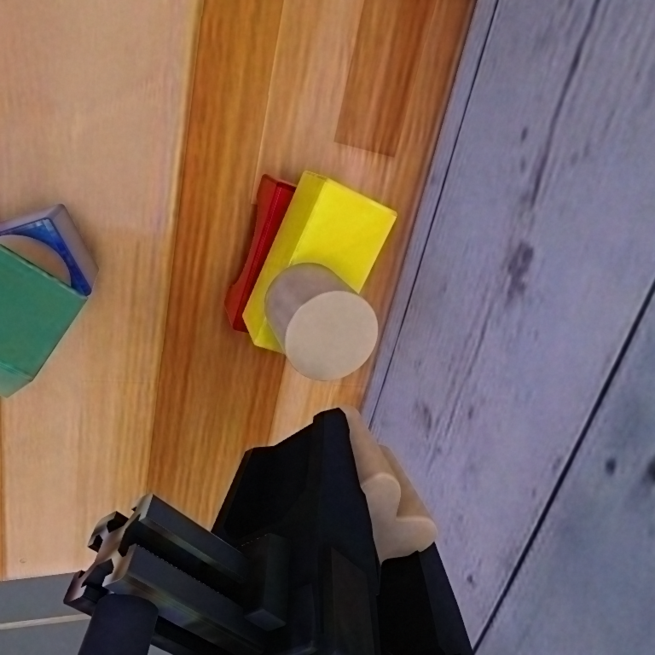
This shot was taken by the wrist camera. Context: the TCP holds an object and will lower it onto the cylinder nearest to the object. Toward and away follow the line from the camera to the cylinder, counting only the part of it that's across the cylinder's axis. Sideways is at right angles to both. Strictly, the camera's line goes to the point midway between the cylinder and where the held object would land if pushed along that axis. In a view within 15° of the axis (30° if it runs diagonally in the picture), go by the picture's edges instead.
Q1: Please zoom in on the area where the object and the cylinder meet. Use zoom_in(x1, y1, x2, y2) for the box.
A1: zoom_in(150, 230, 520, 600)
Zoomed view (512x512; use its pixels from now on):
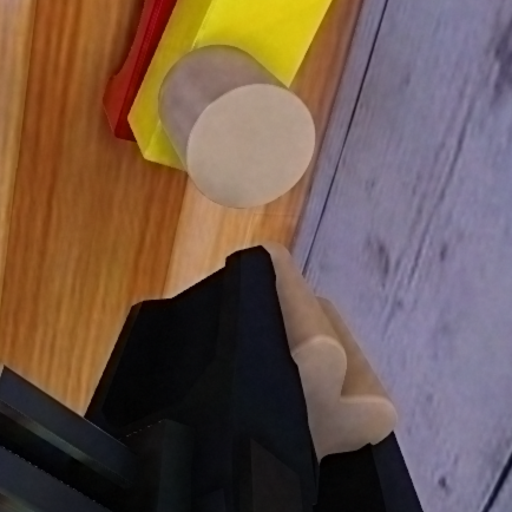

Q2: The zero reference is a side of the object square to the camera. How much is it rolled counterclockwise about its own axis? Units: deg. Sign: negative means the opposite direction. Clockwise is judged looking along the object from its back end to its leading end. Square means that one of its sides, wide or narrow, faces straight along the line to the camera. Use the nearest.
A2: 17.6

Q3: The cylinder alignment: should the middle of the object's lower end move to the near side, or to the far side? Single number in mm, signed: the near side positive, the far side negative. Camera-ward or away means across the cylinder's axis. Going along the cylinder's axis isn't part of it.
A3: 14.1

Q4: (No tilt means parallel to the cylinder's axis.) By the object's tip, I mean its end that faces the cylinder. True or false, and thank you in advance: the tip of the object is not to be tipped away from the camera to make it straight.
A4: True

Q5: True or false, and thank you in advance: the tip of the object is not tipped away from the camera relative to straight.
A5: False

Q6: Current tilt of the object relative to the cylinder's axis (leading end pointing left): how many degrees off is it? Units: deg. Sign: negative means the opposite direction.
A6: -2.9

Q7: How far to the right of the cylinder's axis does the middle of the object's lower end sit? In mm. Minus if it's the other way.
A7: -17.5
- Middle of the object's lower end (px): [253, 321]
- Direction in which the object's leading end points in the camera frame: [-0.26, -0.39, 0.88]
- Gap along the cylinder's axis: 26.8 mm
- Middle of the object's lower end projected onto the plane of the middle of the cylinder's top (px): [212, 240]
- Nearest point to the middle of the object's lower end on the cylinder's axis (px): [304, 214]
